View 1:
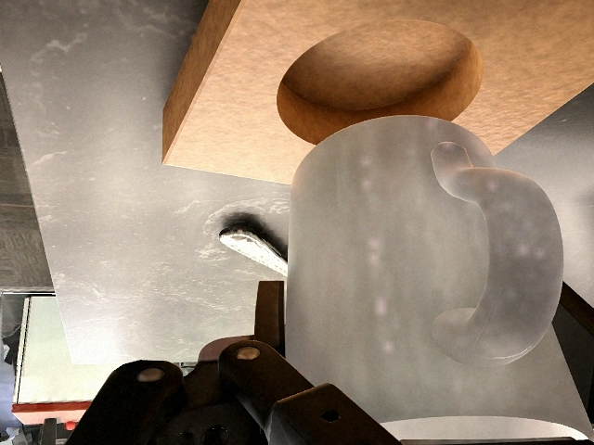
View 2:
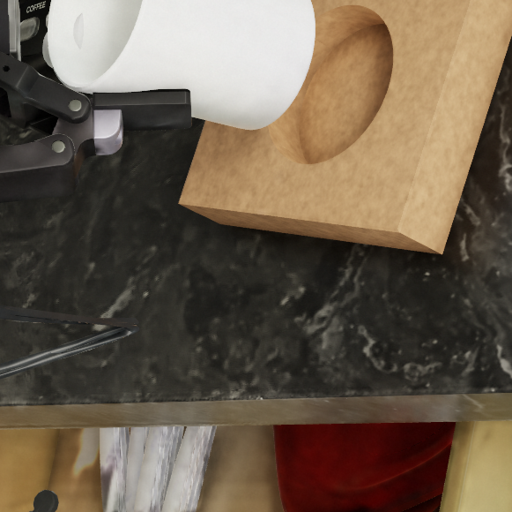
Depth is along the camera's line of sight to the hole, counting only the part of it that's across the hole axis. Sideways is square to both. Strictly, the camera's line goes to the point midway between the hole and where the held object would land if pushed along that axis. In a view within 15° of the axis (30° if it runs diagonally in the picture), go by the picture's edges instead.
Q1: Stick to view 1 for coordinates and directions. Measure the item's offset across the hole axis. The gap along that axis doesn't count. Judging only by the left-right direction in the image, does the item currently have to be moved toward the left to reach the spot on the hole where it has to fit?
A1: No
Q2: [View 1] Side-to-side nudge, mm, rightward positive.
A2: 1.0 mm
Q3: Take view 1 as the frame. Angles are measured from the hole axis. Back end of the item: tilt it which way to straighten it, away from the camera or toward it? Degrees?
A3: Away from the camera, 11°
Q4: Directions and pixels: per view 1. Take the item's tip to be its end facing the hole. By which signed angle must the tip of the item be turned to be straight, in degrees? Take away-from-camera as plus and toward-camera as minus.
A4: -11°
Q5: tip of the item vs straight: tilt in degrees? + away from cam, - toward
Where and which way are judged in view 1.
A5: +11°
